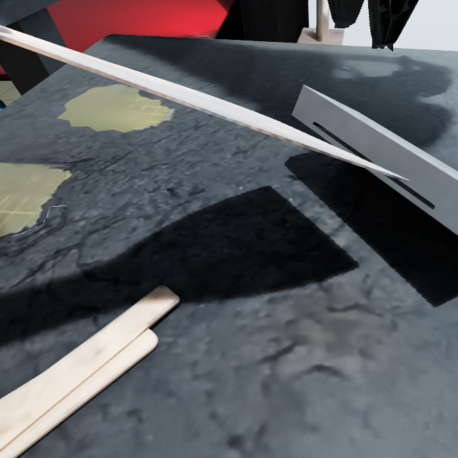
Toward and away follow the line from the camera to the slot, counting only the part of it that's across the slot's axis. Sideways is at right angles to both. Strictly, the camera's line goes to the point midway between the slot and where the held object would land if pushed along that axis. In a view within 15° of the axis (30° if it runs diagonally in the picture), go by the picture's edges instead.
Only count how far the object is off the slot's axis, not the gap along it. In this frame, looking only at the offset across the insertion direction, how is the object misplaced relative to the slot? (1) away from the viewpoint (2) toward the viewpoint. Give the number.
1
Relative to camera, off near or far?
Far
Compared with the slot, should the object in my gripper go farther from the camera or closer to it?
It should go closer to the camera.
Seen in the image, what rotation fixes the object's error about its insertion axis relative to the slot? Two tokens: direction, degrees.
clockwise 8
